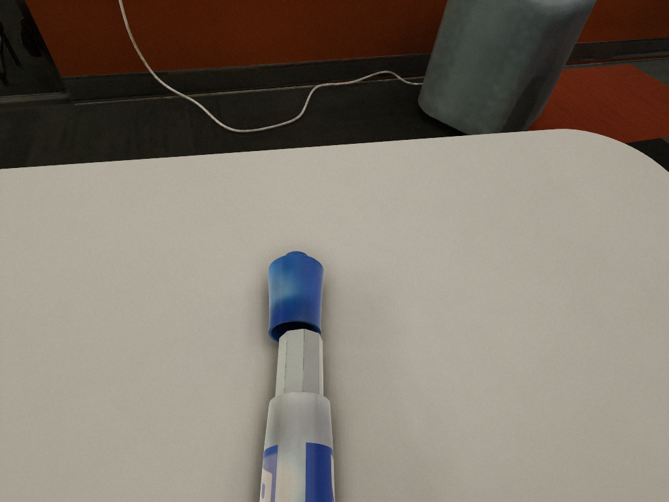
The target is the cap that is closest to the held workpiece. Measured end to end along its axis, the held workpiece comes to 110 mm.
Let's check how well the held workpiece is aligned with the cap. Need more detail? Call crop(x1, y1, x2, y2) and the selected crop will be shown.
crop(190, 302, 390, 502)
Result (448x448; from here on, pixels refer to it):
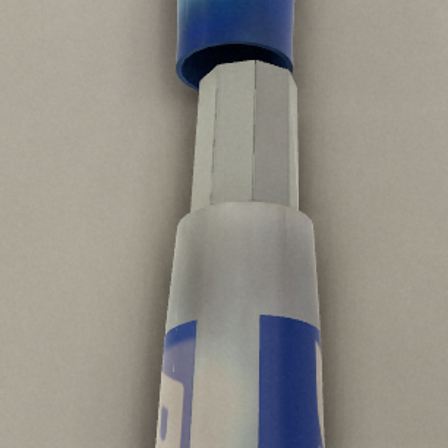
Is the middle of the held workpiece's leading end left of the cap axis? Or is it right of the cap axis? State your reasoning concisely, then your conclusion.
Leading end at (248, 84), cap at (234, 70)
Gap along the axis ≈ 2.3 mm
Pushed straight in, it lands at (249, 68)
Its miss has a component of 14.3 px right
Scale that way ≈ 7.44 px/mm
Offset = 14.3 / 7.44 = 1.9 mm
Answer: Right
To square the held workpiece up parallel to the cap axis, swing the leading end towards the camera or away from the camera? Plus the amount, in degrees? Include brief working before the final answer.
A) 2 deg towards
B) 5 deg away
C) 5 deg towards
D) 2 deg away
If it were straight, the held workpiece would be seen about 63° from end-on
It's seen about 61° from end-on
Its rear end leans 63 - 61 = 2° towards the camera, so its leading end points away from the camera
Answer: A
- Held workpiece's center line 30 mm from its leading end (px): (242, 330)
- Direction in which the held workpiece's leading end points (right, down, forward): [-0.04, -0.74, 0.67]
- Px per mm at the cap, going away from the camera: 3.5
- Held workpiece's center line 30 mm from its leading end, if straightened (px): (246, 333)
